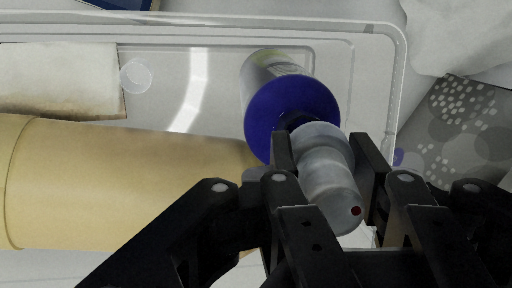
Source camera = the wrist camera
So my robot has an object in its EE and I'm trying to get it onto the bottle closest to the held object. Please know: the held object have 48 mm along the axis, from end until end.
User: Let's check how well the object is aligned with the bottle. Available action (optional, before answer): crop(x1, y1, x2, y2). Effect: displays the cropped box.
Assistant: crop(210, 70, 400, 260)
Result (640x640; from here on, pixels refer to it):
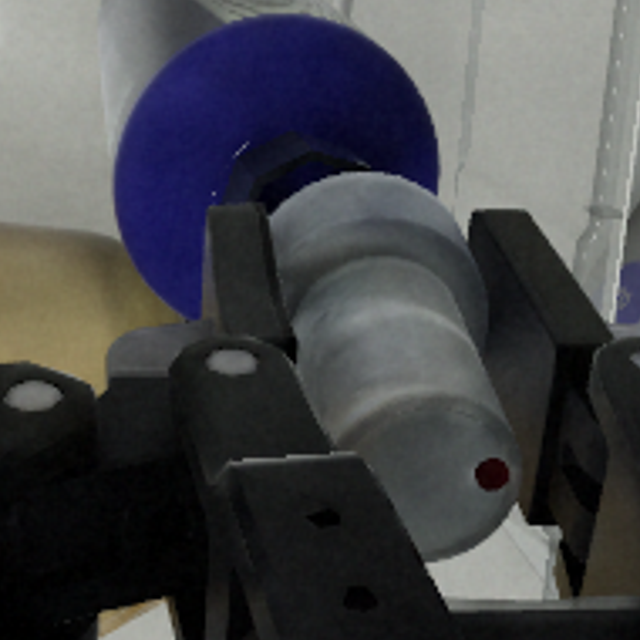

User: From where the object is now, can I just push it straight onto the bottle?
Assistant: No. Swing the object's rear end 6.5 degrees right and 4.7 degrees up in the image, pivoting on its leading end. Then push it straight on.

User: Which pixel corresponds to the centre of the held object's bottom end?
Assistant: (356, 275)

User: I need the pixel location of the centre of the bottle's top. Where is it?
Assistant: (314, 229)

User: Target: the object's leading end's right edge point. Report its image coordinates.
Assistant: (467, 275)

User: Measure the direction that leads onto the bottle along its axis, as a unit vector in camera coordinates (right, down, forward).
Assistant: [-0.15, -0.31, 0.94]

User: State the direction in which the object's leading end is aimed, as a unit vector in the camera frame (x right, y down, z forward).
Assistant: [-0.04, -0.39, 0.92]

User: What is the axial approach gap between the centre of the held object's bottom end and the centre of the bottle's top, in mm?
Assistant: 19 mm

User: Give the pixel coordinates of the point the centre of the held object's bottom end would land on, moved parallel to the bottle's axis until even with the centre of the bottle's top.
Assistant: (316, 229)

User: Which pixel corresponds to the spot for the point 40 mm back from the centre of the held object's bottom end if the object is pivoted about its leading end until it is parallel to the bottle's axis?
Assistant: (472, 408)
